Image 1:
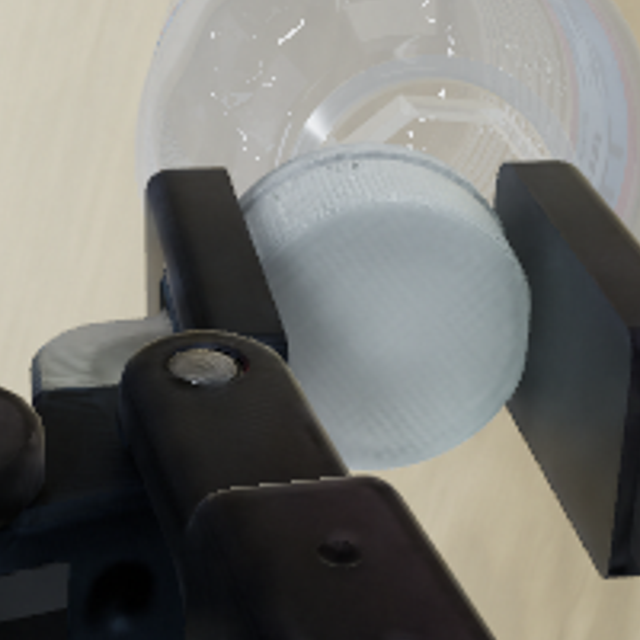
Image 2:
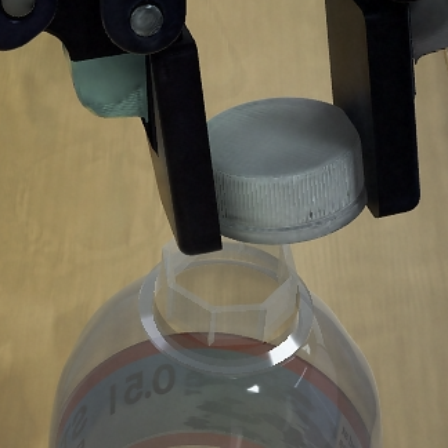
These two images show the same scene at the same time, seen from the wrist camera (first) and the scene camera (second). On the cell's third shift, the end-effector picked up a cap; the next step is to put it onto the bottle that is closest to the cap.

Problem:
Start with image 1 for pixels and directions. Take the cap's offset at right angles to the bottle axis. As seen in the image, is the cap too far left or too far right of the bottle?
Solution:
Too far left
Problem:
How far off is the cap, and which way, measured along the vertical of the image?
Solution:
5.0 mm toward the bottom
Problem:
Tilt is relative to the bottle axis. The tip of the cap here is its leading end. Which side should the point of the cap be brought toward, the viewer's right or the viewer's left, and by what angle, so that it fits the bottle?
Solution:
The viewer's right, 6°
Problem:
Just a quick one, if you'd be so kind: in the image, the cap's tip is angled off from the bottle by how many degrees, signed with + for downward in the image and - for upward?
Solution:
-13°
